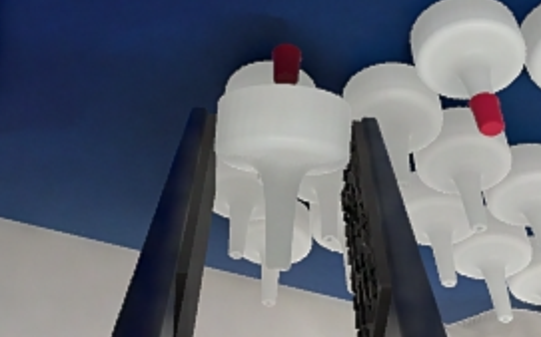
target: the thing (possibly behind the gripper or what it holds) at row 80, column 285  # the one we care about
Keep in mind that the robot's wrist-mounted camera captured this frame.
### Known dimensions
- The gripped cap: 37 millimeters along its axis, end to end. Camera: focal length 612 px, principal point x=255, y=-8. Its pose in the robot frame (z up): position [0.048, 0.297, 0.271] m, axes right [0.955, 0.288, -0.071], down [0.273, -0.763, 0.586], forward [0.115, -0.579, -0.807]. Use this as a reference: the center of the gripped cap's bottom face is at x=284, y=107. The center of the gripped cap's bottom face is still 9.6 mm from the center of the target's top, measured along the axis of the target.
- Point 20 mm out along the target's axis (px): x=283, y=139
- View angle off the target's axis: 44.2 deg
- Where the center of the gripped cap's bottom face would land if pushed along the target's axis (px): x=285, y=80
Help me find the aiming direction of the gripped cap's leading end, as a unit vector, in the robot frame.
[-0.13, 0.41, -0.91]
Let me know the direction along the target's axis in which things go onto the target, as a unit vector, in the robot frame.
[0.00, 0.00, -1.00]
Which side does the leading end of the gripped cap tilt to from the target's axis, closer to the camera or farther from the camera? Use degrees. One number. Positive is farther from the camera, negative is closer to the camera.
-25.1
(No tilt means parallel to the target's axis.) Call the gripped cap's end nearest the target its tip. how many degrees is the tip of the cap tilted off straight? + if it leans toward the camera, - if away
+25.1°
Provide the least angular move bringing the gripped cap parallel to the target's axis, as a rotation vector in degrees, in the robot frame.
[-24, -8, 0]
